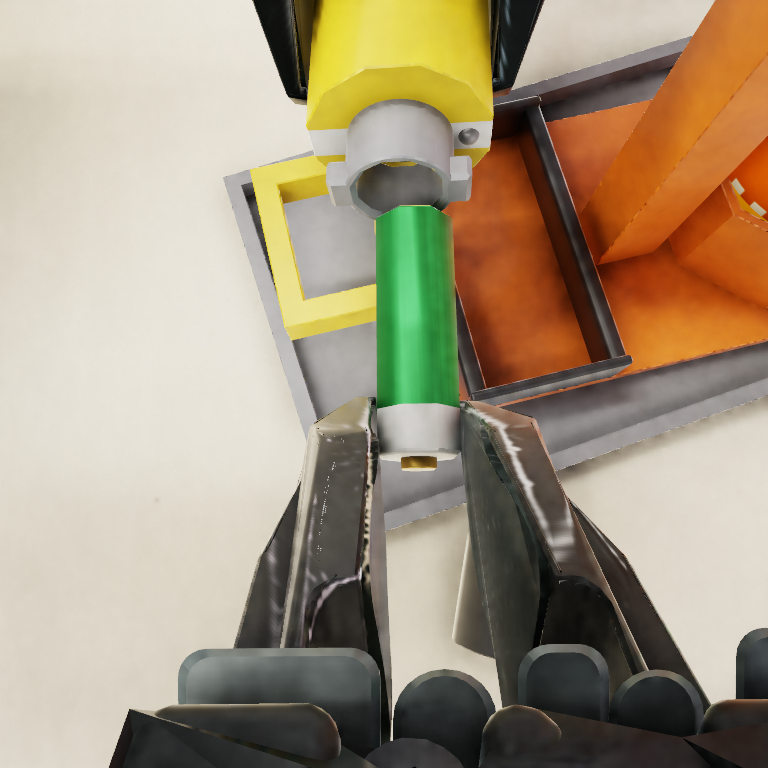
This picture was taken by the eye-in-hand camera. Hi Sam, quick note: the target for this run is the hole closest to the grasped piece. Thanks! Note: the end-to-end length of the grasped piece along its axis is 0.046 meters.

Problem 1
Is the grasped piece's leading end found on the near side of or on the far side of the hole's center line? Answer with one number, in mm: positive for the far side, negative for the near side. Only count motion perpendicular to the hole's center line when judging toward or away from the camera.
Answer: 4.7
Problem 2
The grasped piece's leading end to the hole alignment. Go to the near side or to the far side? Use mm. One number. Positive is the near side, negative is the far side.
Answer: 4.7
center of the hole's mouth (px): (399, 193)
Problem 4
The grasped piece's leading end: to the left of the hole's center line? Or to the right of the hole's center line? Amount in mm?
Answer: 2.6 mm right
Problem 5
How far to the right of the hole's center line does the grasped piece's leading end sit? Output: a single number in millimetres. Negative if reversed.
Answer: 2.6
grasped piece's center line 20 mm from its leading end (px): (415, 323)
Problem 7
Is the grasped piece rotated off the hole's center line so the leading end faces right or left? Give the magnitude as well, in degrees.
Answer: 1° left
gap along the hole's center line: 3.0 mm
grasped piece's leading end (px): (413, 222)
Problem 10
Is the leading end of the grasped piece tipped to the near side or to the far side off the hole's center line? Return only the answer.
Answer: near side
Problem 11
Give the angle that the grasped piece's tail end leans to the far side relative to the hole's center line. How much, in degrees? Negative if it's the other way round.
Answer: 5
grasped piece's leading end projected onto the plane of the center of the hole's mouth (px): (413, 208)
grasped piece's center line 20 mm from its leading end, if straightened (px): (412, 320)
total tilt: 5°
